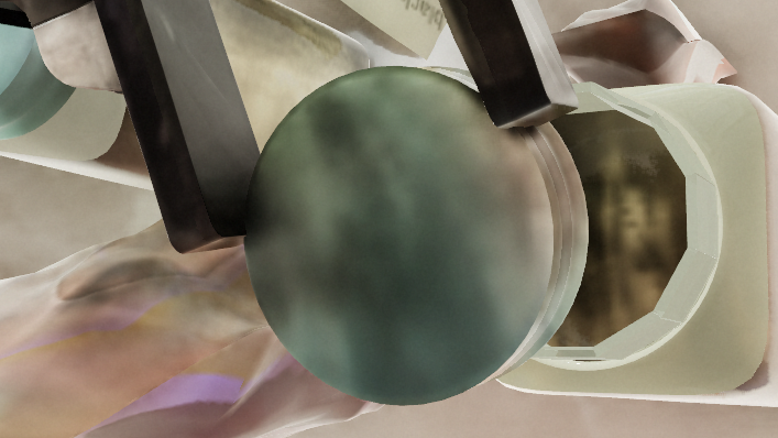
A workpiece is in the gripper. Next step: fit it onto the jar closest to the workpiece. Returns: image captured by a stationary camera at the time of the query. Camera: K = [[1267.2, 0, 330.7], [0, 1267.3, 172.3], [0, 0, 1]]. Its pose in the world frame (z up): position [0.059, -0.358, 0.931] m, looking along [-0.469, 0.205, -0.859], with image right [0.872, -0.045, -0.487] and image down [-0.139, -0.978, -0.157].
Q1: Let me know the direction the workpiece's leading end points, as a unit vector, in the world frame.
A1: [-0.05, 0.18, -0.98]

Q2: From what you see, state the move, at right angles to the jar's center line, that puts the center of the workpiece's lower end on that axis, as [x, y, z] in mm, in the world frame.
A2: [16.0, 0.2, 0.0]

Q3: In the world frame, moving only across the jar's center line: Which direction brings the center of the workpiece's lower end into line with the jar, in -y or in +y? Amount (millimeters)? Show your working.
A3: Move down in the image ≈ -6.7 mm, along [-0.40, -0.91, 0.00]
Move away from the camera ≈ -14.6 mm, along [-0.91, 0.40, 0.00]
y: -6.7 × -0.91 + -14.6 × 0.4 = 0.3 mm
Final answer: 0.3 mm +y

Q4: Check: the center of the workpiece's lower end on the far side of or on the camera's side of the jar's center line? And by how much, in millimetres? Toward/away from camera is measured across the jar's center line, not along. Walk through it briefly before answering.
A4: Leading end at (433, 227), jar at (558, 218)
Gap along the axis ≈ 6.7 mm
Pushed straight on, it lands at (452, 233)
Its miss has a component of 96.1 px away from the camera
Scale that way ≈ 6.58 px/mm
Offset = 96.1 / 6.58 = 14.6 mm
Final answer: 14.6 mm to the far side

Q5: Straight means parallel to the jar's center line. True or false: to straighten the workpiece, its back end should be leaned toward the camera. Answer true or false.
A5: false

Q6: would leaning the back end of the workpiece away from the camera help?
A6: yes

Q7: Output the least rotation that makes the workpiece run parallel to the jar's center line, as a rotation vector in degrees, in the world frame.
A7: [-10, -3, 0]

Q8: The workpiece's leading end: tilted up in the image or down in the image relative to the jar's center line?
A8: up

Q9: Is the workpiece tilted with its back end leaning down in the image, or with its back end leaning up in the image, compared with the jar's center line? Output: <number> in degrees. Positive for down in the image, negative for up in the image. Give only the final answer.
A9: +8
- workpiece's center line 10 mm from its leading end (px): (406, 232)
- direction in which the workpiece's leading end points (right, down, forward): [0.43, -0.02, 0.90]
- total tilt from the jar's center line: 11°
